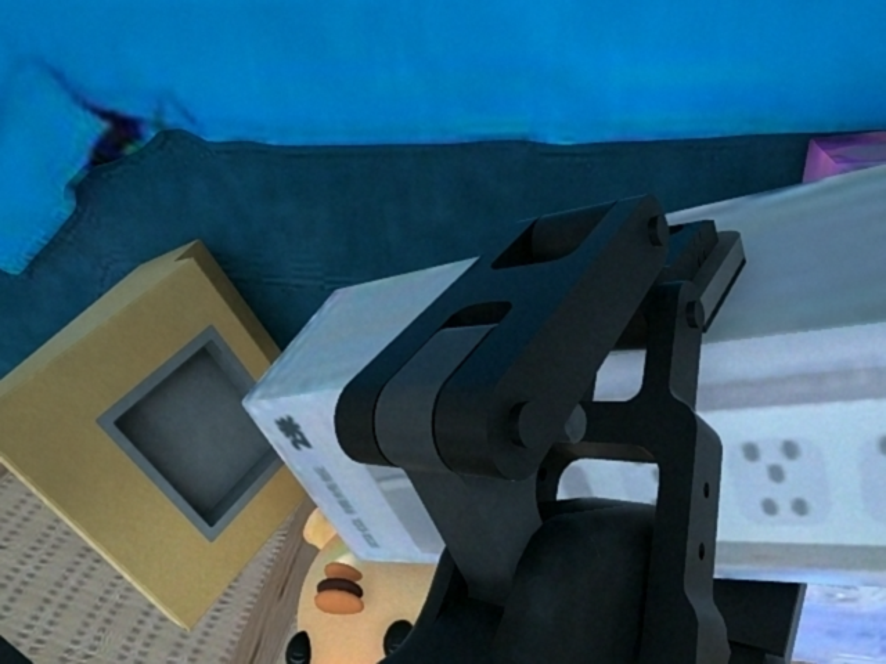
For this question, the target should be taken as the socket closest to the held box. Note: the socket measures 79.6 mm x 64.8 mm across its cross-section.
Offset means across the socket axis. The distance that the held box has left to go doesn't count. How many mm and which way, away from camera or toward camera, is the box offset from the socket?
20 mm toward the camera.

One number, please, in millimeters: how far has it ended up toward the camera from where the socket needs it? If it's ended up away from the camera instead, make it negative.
+20 mm

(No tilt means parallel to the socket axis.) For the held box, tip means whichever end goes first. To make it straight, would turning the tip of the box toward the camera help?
No

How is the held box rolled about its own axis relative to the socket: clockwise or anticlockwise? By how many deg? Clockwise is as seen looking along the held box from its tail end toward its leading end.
0 degrees

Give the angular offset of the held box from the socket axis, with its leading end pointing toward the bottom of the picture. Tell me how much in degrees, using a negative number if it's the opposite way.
10

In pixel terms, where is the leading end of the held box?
x=344, y=422

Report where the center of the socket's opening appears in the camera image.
x=211, y=433

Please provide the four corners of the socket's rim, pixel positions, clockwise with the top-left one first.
x=112, y=422, x=211, y=338, x=291, y=442, x=211, y=528

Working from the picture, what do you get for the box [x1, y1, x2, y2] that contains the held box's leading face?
[237, 289, 419, 561]

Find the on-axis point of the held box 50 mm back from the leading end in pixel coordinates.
x=461, y=412

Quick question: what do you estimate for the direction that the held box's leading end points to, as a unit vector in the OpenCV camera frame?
[-0.85, 0.14, 0.51]

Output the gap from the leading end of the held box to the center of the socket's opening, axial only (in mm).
139 mm

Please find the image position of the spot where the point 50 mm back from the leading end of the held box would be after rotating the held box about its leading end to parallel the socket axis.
x=441, y=434

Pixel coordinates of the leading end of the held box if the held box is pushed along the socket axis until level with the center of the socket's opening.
x=181, y=402
